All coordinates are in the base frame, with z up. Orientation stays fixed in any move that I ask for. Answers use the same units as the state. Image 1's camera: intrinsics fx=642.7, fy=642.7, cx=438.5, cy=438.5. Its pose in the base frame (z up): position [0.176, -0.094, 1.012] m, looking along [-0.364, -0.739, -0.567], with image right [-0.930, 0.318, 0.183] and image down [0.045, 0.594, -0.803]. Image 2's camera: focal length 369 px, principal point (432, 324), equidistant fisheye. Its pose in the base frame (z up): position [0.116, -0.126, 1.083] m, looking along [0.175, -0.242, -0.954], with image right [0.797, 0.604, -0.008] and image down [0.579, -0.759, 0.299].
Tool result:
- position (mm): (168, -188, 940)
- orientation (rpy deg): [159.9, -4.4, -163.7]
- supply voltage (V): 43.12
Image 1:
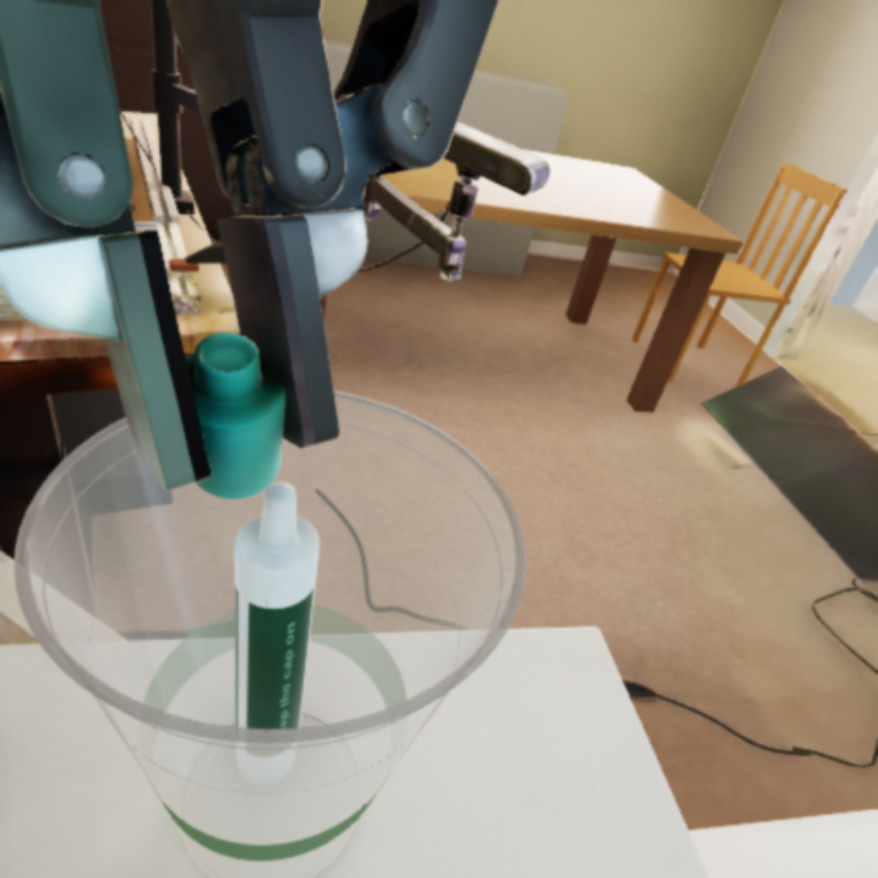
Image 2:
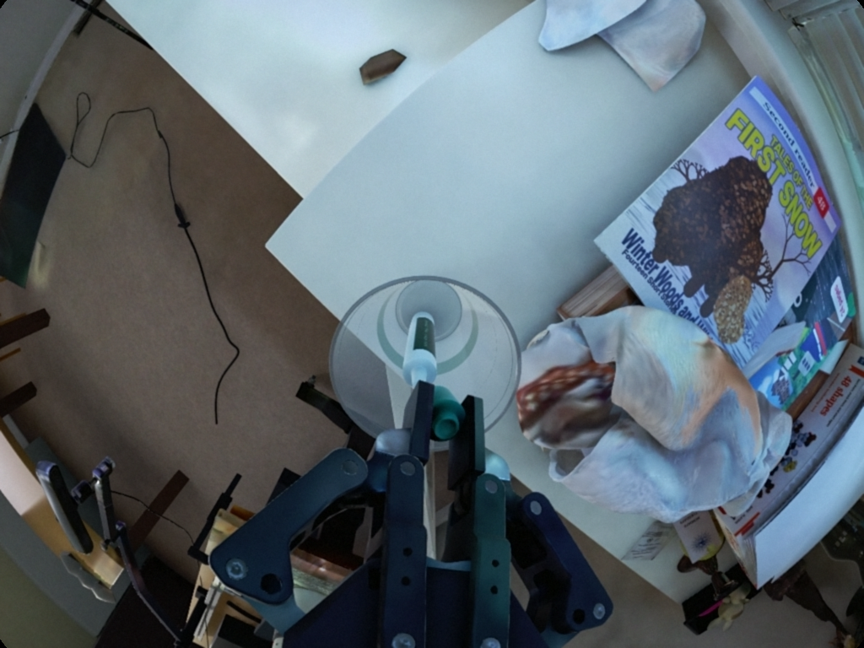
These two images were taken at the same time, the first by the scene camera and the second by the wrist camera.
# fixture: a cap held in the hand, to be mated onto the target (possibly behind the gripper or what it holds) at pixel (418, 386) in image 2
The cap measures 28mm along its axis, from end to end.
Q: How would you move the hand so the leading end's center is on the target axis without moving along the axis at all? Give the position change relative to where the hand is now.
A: (-9, -1, 0)
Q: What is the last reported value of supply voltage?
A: 43.12 V
